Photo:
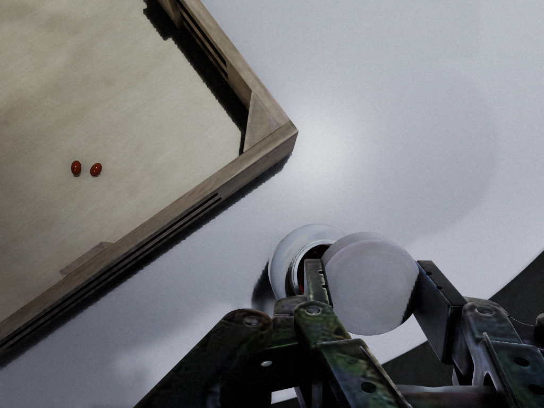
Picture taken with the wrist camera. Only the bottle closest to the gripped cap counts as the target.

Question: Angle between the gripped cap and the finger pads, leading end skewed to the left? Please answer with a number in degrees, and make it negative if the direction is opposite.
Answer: 0
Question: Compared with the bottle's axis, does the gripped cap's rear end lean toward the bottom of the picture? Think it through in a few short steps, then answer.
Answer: Leading end at (364, 278)
10 mm back along its center line: (370, 288)
If it were straight, that would be at (371, 279)
The difference has a component of 8.9 px toward the bottom of the picture
At about 2.65 px/mm, that's 8.9 / 2.65 = 3.4 mm
Its rear end leans asin(3.4 / 10) = 20° that way, so its leading end points toward the top of the picture
Final answer: Yes
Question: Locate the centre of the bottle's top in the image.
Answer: (328, 275)
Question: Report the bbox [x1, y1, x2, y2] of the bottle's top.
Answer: [293, 240, 362, 310]
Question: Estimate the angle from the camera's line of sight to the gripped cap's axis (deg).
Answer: 25°
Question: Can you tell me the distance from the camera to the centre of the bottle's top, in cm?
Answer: 20.9 cm
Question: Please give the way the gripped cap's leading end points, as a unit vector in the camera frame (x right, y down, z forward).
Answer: [0.01, -0.21, 0.98]
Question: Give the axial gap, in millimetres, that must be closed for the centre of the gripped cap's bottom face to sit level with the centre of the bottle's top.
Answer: Unclear from nearly end-on: probably 23 to 45 mm. A side view would settle it.
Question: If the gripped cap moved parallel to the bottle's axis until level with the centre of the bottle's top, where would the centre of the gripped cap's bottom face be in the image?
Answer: (345, 274)
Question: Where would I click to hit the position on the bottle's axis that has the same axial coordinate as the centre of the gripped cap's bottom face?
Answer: (343, 278)
